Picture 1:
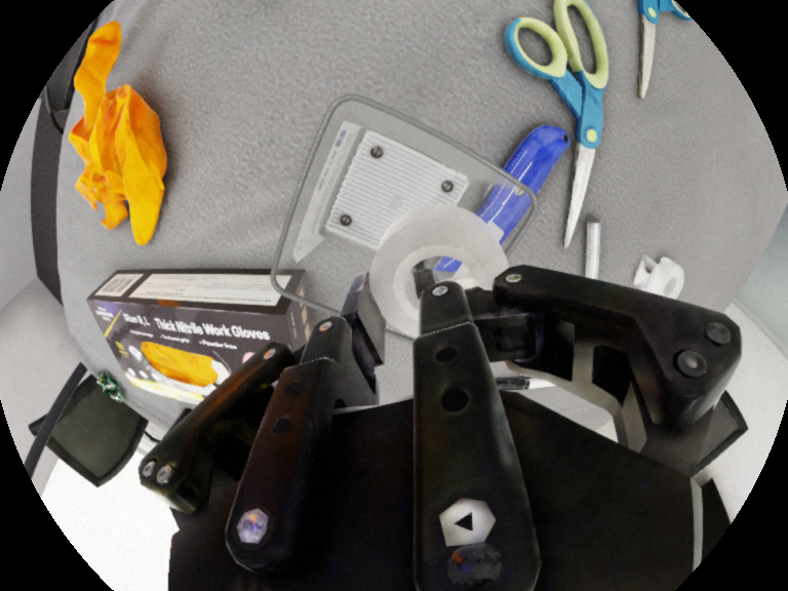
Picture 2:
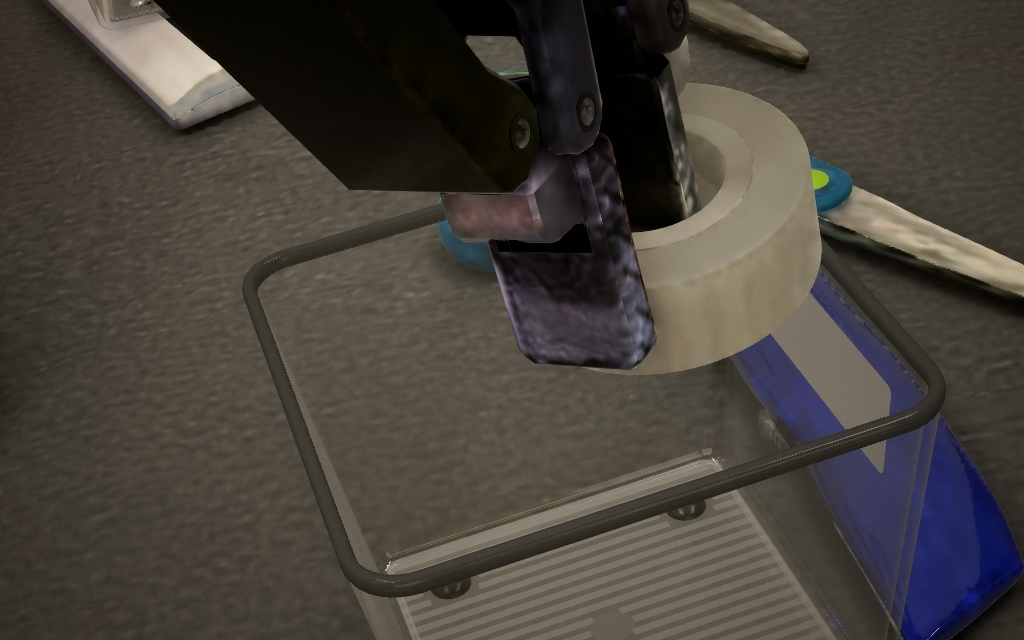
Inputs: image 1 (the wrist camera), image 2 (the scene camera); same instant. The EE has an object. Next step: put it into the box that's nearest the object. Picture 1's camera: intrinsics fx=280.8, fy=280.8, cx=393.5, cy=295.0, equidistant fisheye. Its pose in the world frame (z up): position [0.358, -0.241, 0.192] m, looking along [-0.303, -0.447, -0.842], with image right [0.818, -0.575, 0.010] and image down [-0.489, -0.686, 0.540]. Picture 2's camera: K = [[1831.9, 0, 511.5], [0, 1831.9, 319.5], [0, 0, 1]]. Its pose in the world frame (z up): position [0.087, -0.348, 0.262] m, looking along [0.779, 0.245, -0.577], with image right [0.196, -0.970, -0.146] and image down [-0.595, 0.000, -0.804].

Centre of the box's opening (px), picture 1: (398, 243)
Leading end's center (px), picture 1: (439, 264)
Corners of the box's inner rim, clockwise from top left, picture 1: (340, 93), (541, 201), (436, 350), (270, 288)
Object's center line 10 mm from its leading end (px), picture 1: (439, 276)
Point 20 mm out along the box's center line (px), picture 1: (399, 263)
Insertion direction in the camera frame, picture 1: [-0.01, -0.54, 0.84]
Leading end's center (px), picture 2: (663, 264)
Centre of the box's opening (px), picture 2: (563, 323)
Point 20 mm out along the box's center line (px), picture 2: (548, 226)
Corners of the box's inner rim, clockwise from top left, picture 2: (244, 265), (712, 127), (950, 394), (364, 587)
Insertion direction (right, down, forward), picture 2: [0.15, 0.80, 0.58]
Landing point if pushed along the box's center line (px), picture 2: (666, 289)
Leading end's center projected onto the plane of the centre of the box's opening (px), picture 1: (437, 259)

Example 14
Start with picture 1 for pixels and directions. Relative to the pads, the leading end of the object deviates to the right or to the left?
Right

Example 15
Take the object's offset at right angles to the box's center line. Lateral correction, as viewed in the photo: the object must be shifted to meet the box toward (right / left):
Left

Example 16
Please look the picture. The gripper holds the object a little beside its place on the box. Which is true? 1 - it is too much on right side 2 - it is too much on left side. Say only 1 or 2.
1

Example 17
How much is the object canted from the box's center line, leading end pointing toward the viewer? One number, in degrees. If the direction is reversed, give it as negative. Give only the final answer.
0

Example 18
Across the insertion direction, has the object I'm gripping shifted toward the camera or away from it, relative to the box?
It has shifted away from the camera.

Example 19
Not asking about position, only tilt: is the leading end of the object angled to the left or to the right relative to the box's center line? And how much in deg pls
7° right

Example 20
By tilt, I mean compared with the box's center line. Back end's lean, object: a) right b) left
b
